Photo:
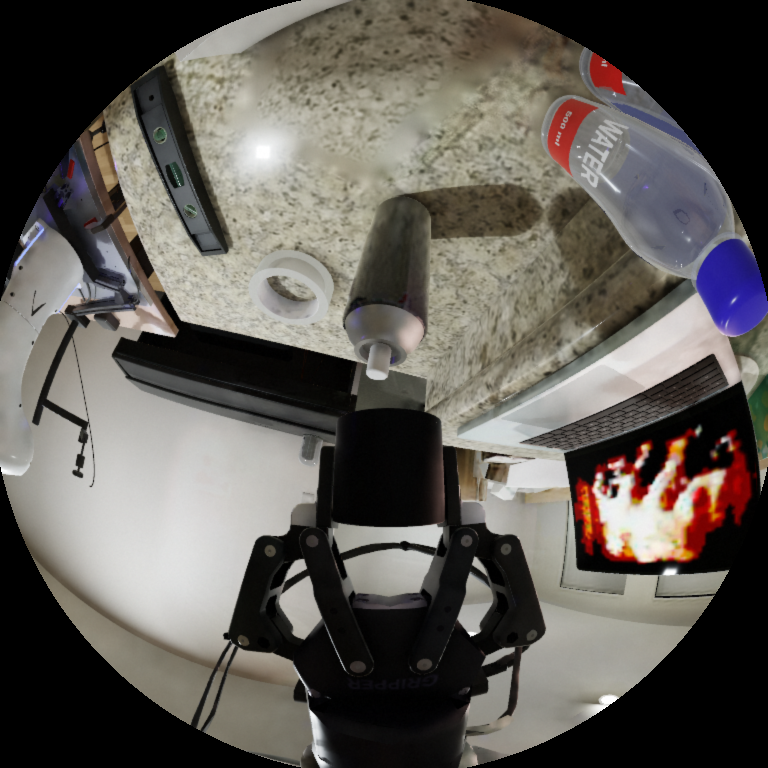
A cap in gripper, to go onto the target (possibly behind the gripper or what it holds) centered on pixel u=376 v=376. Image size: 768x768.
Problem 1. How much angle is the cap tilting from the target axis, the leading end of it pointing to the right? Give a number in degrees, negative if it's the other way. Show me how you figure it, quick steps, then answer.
Leading end at [389, 425]
30 mm back along its center line: [388, 486]
If it were straight, that would be at [381, 486]
The difference has a component of 7.3 px to the right
At about 2.16 px/mm, that's 7.3 / 2.16 = 3.4 mm
Its back end leans asin(3.4 / 30) = 7° that way, so its leading end points to the left
Final answer: -7
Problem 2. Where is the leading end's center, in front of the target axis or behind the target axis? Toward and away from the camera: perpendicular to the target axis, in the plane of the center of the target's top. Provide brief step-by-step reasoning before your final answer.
Leading end at [389, 425], target at [376, 376]
Gap along the axis ≈ 26.8 mm
Pushed straight on, it lands at [395, 376]
Its miss has a component of 2.0 px toward the viewer
Scale that way ≈ 0.83 px/mm
Offset = 2.0 / 0.83 = 2.4 mm
Final answer: in front
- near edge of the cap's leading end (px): [393, 407]
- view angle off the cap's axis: 74°
